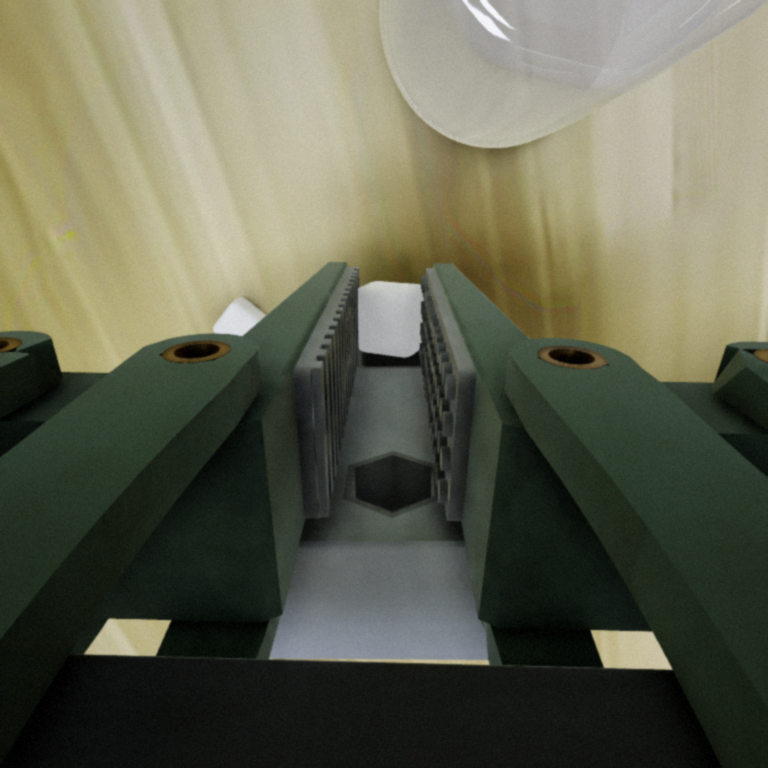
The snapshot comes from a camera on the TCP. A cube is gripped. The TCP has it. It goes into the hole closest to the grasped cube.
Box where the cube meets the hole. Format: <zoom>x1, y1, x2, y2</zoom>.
<zoom>320, 270, 450, 400</zoom>
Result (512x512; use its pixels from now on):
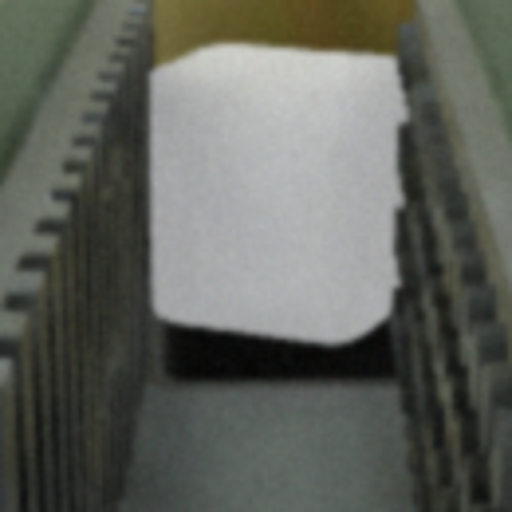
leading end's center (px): (282, 311)
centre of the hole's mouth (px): (293, 336)
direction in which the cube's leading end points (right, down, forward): [0.04, 0.91, 0.42]
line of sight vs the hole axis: 68 degrees
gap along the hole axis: 3.0 mm
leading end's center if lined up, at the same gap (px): (292, 293)
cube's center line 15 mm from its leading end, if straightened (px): (278, 82)
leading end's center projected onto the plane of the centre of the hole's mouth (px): (283, 354)
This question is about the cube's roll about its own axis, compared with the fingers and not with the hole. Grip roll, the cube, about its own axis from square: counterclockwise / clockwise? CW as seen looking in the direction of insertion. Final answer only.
clockwise
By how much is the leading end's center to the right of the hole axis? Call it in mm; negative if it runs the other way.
-0.7
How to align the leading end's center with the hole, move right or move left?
right
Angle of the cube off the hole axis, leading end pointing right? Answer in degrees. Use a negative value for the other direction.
1
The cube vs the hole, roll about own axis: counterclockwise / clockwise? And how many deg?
clockwise, 24 degrees
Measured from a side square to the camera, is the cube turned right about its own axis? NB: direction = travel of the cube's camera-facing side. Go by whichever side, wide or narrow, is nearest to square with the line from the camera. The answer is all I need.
no
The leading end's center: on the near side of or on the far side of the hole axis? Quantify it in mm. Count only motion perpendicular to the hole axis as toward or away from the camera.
near side, 3.2 mm
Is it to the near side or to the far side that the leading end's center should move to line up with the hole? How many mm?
far side, 3.2 mm
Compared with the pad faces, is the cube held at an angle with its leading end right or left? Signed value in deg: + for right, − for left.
3
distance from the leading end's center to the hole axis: 3.3 mm
